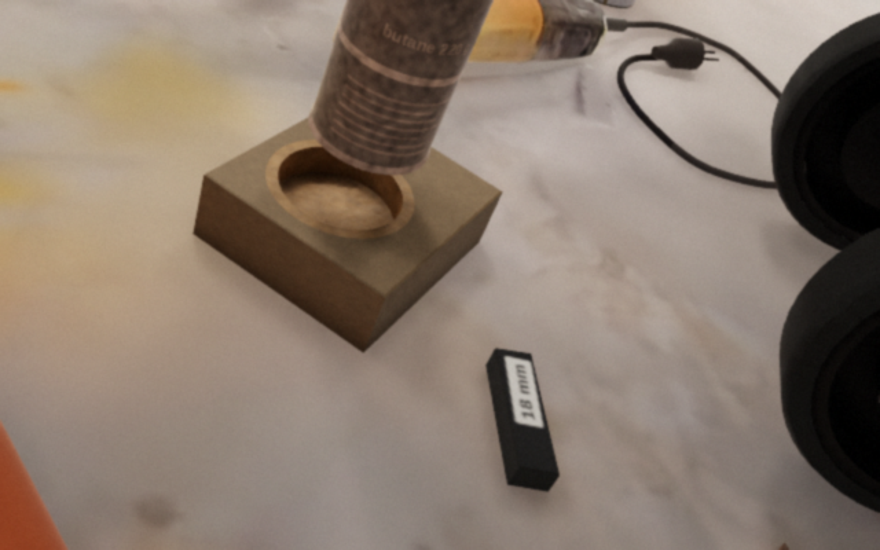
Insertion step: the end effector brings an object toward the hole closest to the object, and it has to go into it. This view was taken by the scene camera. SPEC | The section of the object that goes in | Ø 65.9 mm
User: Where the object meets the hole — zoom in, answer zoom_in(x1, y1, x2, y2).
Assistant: zoom_in(160, 0, 530, 370)
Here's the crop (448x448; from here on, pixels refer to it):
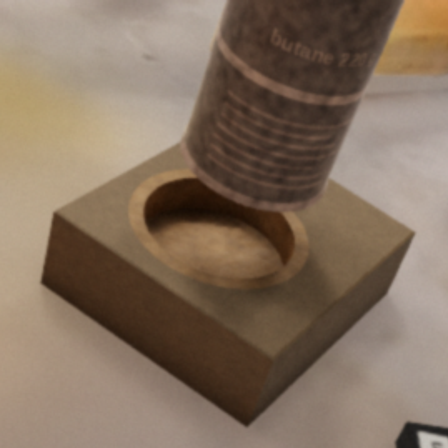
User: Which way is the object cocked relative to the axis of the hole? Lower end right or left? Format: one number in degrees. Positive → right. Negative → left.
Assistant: -2
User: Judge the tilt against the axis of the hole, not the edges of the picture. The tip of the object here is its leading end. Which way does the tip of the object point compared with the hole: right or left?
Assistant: Left
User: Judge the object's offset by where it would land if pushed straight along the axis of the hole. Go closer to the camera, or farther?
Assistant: Closer.
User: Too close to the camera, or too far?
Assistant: Too far.
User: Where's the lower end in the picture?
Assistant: x=254, y=164
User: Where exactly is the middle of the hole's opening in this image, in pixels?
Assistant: x=220, y=225
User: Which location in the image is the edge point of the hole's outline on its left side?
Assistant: x=145, y=201
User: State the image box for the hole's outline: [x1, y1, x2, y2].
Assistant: [143, 177, 294, 278]
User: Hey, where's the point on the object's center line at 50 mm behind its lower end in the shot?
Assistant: x=290, y=66
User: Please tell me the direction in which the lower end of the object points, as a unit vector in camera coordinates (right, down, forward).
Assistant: [-0.35, 0.70, 0.63]
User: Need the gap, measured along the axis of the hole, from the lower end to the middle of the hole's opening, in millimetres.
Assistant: 35 mm
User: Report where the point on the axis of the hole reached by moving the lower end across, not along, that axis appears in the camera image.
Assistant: x=240, y=162
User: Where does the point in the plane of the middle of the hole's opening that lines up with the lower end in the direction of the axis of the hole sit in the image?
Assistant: x=233, y=227
